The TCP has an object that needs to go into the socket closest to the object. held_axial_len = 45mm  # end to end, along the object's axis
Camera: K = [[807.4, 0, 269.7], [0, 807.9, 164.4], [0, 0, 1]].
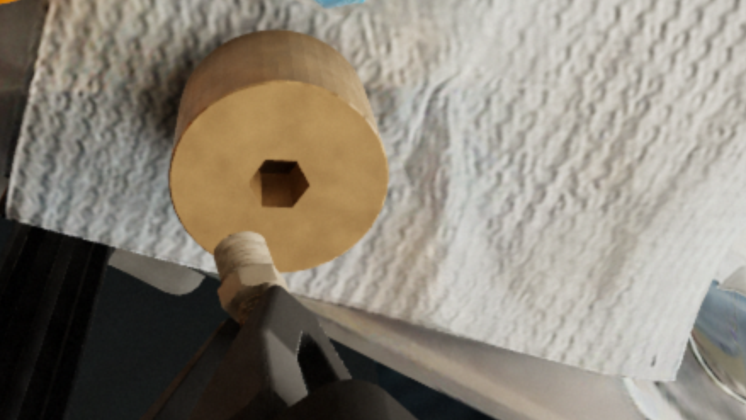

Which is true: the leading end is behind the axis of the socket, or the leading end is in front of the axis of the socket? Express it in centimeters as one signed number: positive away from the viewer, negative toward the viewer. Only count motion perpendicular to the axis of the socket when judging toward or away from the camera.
-0.16
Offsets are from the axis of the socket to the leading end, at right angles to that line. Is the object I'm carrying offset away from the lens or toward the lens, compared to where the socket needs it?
It's offset toward the lens.
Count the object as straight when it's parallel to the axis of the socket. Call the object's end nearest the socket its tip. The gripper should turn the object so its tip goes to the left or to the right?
So the tip goes to the right.
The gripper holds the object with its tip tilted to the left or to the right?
The tip is tilted to the left.
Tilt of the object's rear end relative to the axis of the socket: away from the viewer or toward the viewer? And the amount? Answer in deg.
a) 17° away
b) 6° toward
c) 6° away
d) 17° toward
a
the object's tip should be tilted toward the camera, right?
no
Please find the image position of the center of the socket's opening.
(279, 184)
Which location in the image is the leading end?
(239, 248)
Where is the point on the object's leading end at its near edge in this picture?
(239, 230)
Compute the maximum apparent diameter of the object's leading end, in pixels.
54 px
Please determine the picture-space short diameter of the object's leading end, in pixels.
33 px
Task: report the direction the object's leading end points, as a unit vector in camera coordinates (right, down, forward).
[-0.28, -0.68, 0.68]
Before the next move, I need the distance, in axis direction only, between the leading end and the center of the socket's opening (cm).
3.39 cm
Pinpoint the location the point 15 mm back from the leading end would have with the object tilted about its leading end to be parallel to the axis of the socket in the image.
(238, 284)
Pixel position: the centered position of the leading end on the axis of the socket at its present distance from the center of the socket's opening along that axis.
(284, 251)
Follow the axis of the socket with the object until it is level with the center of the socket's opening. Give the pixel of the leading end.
(239, 180)
